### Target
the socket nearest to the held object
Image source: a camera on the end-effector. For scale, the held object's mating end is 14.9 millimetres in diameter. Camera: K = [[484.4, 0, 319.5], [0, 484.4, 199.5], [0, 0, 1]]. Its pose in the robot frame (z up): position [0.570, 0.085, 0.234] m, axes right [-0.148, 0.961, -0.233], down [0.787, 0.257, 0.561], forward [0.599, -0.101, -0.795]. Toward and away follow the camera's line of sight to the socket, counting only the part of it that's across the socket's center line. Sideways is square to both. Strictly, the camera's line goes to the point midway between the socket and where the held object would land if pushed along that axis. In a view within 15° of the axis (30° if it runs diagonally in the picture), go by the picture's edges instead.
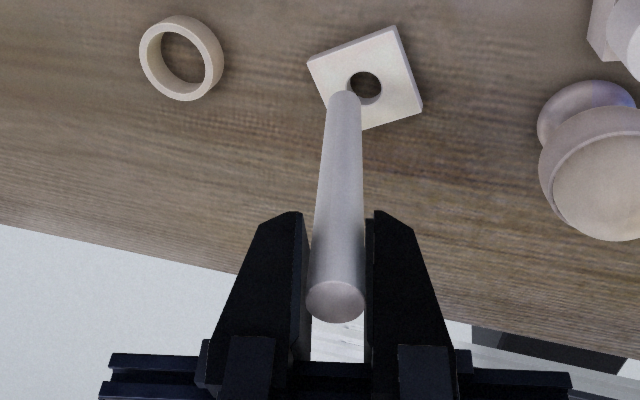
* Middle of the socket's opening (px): x=363, y=88
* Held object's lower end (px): x=344, y=105
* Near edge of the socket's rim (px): x=371, y=73
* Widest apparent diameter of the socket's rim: 35 px
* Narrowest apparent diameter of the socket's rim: 33 px
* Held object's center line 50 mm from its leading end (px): x=339, y=164
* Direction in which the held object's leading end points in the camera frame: [0.07, -0.57, 0.82]
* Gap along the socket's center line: 29.0 mm
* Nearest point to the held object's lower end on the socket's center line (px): x=353, y=113
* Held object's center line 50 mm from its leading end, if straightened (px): x=317, y=162
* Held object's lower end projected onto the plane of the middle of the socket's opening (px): x=355, y=81
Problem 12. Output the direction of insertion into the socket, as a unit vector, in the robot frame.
[0.00, 0.00, -1.00]
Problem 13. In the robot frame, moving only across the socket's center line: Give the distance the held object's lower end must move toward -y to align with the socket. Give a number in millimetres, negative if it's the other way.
-4.6
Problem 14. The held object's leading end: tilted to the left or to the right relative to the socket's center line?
Left
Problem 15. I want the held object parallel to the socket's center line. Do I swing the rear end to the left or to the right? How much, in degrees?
Left, 9 deg
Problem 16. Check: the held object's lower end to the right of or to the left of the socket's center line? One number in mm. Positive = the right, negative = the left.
-5.1
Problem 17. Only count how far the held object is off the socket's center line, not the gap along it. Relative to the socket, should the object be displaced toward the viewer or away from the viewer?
Away from the viewer
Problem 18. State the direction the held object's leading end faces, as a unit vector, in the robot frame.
[0.03, -0.16, -0.99]
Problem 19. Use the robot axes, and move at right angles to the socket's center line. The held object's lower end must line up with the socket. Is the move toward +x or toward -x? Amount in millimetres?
+x, 2.6 mm
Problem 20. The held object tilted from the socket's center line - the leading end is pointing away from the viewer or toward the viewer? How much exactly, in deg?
Away, 3 deg
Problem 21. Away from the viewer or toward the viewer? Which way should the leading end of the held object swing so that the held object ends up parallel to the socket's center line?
Toward
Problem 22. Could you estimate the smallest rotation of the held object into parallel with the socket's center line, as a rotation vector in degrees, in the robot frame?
[9, 2, 0]
